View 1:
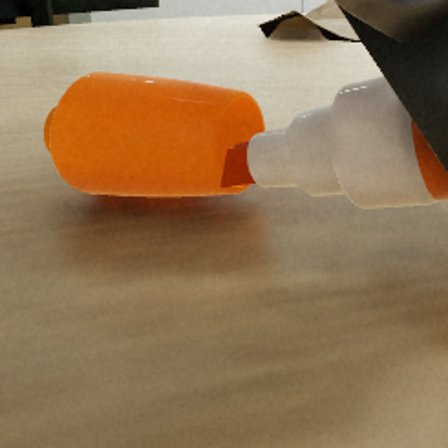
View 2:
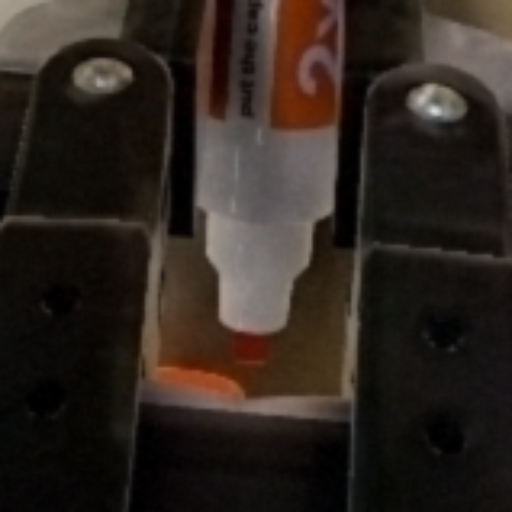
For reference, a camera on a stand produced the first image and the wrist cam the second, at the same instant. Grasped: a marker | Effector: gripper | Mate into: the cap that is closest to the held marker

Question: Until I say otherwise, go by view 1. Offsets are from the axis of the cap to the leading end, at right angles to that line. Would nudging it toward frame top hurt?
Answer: No
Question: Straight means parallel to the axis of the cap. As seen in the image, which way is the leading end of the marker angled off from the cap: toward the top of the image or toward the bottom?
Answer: bottom
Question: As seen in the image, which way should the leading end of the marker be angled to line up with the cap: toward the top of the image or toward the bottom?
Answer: top
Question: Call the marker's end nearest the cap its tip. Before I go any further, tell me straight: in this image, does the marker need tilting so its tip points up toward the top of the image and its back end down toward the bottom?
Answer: Yes
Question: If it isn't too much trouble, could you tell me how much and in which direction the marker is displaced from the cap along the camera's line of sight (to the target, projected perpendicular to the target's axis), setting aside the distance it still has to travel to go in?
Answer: 6.9 mm toward the camera
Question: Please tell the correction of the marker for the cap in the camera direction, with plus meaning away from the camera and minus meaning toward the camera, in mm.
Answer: +6.9 mm
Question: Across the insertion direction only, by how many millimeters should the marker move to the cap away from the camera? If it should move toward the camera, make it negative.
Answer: +6.9 mm
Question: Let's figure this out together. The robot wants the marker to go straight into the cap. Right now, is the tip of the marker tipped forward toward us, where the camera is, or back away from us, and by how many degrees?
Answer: Back away from us, 4 degrees.
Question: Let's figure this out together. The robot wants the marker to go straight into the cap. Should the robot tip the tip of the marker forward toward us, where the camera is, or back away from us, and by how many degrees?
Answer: Forward toward us, 4 degrees.
